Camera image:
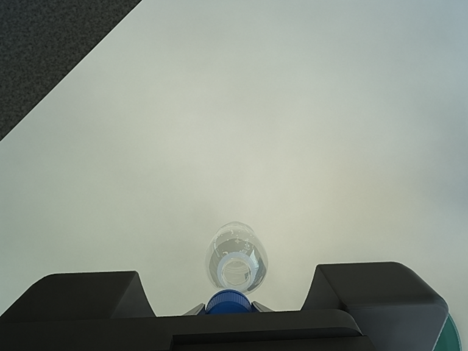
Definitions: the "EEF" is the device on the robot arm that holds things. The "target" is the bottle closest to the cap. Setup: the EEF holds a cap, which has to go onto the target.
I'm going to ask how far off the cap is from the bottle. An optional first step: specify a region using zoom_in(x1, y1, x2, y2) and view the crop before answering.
zoom_in(150, 201, 300, 351)
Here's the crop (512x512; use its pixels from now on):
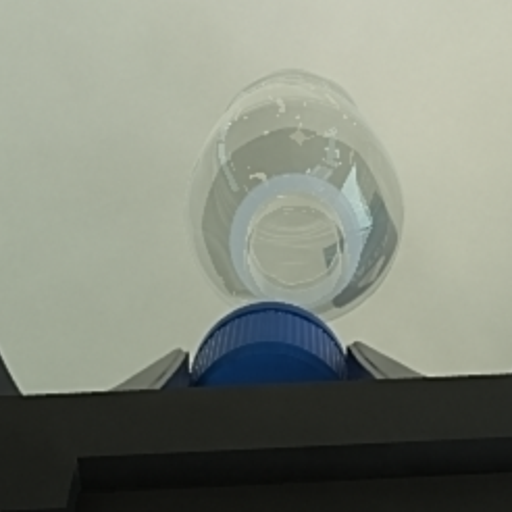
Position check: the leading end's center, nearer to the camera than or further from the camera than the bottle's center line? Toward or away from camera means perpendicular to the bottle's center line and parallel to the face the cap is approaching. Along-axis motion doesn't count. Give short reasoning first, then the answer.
Leading end at [270, 382], bottle at [296, 259]
Gap along the axis ≈ 28.0 mm
Pushed straight on, it lands at [272, 318]
Its miss has a component of 58.8 px further from the camera
Scale that way ≈ 4.64 px/mm
Offset = 58.8 / 4.64 = 12.7 mm
=> further
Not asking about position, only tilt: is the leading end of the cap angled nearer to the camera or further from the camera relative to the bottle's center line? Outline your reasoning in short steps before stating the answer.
If it were straight, the cap would be seen about 26° from end-on
It's seen about 30° from end-on
Its rear end leans 30 - 26 = 4° further from the camera, so its leading end points nearer to the camera
=> nearer
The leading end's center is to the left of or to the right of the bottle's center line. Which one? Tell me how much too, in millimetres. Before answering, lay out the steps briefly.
Leading end at [270, 382], bottle at [296, 259]
Gap along the axis ≈ 28.0 mm
Pushed straight on, it lands at [272, 318]
Its miss has a component of 24.0 px to the left
Scale that way ≈ 4.44 px/mm
Offset = 24.0 / 4.44 = 5.4 mm
=> 5.4 mm left
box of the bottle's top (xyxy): [243, 205, 348, 314]
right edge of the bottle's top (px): [349, 259]
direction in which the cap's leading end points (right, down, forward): [-0.01, 0.03, 1.00]
